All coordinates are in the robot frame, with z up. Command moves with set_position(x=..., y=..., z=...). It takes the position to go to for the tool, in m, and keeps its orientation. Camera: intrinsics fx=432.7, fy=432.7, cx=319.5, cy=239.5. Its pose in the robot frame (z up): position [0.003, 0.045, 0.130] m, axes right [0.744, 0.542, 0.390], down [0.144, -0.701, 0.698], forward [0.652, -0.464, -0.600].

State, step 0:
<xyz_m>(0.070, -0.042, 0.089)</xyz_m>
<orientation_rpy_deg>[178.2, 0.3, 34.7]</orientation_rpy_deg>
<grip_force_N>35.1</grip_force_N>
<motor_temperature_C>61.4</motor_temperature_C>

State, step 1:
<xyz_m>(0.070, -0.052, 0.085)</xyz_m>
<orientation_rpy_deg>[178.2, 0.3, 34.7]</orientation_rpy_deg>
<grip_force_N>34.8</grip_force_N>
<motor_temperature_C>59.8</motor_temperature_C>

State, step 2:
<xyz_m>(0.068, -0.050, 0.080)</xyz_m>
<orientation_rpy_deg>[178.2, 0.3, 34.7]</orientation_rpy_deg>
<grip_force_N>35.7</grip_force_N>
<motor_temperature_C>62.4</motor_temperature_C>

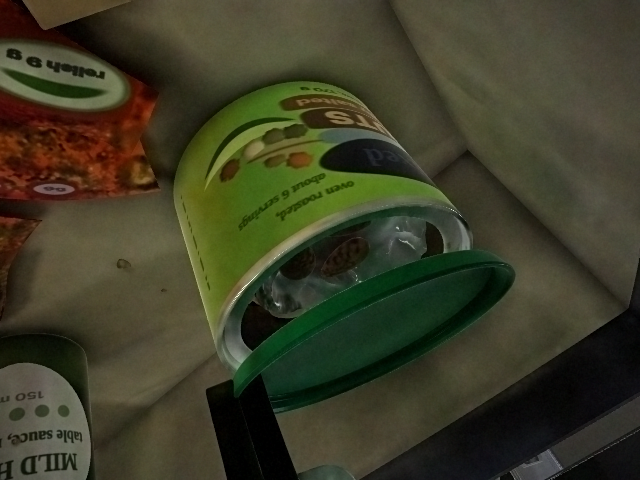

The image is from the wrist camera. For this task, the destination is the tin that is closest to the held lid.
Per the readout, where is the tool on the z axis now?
0.080

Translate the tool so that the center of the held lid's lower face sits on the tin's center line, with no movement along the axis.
set_position(x=0.068, y=-0.051, z=0.080)

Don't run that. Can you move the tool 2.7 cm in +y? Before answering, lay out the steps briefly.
Now at (0.068, -0.050, 0.080)
Move by (0.000, 0.027, 0.000)
x: 0.068 + 0.000 = 0.068
y: -0.050 + 0.027 = -0.023
z: 0.080 + 0.000 = 0.080
So: set_position(x=0.068, y=-0.023, z=0.080)

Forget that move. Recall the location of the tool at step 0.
(0.070, -0.042, 0.089)
